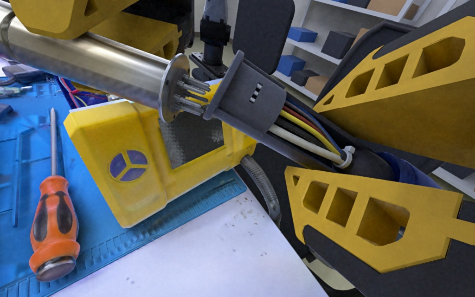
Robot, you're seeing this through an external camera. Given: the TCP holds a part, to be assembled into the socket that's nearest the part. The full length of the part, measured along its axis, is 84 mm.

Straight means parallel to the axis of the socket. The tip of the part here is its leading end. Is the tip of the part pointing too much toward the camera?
Yes
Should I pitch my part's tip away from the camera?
Yes.
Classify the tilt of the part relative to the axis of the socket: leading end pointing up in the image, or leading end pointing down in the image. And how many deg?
11 degrees up
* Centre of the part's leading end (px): (205, 100)
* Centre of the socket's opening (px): (219, 85)
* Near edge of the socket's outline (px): (220, 83)
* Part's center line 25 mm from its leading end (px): (148, 80)
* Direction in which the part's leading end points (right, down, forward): [0.95, 0.32, 0.06]
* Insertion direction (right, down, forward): [0.86, 0.45, 0.24]
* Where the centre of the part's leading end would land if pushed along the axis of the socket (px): (210, 103)
